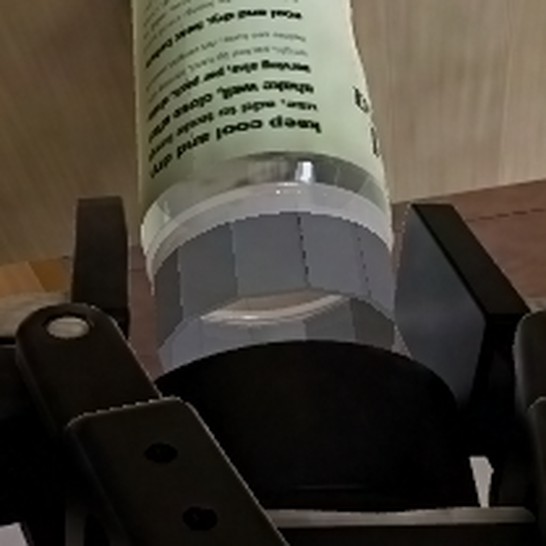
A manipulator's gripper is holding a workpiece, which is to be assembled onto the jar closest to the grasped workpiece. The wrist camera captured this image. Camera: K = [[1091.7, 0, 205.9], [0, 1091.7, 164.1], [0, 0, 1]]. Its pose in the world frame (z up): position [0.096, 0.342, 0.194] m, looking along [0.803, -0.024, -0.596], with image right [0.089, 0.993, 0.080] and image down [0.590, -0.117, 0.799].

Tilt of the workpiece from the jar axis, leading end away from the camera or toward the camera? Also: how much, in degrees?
Away, 6 degrees
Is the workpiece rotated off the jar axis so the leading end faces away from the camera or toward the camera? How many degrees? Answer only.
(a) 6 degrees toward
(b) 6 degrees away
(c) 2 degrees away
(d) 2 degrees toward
b
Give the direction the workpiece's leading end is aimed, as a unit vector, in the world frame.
[0.10, 0.01, -0.99]
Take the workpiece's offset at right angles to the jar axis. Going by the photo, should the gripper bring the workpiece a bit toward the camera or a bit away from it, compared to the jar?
A bit away from the camera, 27 mm.
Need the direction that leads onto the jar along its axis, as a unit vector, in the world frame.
[0.00, 0.00, -1.00]
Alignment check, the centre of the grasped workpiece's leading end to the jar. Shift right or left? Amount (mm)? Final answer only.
Right, 2 mm
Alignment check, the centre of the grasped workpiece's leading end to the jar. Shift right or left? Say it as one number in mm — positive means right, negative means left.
2
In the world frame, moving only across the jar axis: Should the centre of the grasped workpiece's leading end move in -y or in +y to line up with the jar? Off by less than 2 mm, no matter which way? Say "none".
+y
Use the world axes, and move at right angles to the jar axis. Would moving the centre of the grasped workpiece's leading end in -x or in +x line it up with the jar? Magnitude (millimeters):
+x, 27 mm
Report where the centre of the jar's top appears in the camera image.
(282, 350)
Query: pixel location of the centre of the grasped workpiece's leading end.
(281, 437)
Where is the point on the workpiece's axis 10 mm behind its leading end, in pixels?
(290, 505)
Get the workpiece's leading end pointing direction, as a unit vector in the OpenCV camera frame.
[-0.06, -0.73, 0.68]
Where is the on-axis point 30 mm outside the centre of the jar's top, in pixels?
(305, 522)
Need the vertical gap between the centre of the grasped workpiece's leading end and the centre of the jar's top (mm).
27 mm
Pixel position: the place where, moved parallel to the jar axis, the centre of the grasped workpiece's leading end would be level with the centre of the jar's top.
(260, 271)
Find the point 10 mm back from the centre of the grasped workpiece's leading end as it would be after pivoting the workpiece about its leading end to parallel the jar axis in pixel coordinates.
(291, 508)
